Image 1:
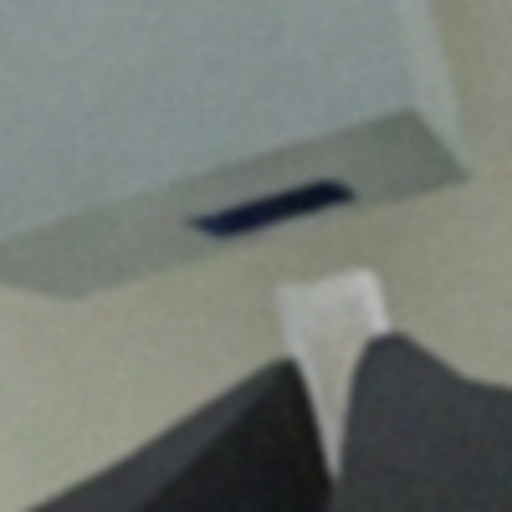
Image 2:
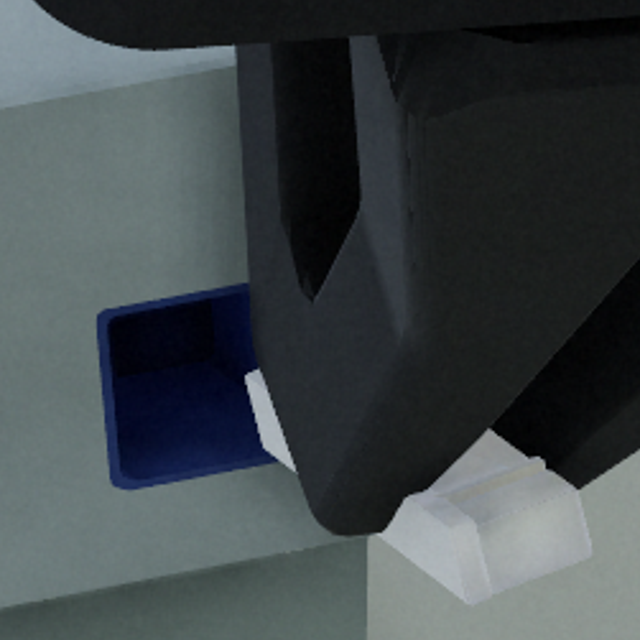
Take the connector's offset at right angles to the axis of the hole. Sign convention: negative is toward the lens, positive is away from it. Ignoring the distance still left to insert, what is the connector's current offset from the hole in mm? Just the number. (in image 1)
-2
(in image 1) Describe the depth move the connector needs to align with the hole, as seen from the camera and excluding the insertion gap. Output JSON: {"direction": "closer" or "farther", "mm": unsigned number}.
{"direction": "farther", "mm": 2}
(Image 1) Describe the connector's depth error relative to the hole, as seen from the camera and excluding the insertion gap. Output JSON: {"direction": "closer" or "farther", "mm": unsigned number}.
{"direction": "closer", "mm": 2}
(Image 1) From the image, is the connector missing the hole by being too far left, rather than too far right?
No
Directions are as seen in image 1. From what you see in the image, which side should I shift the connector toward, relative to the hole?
The left
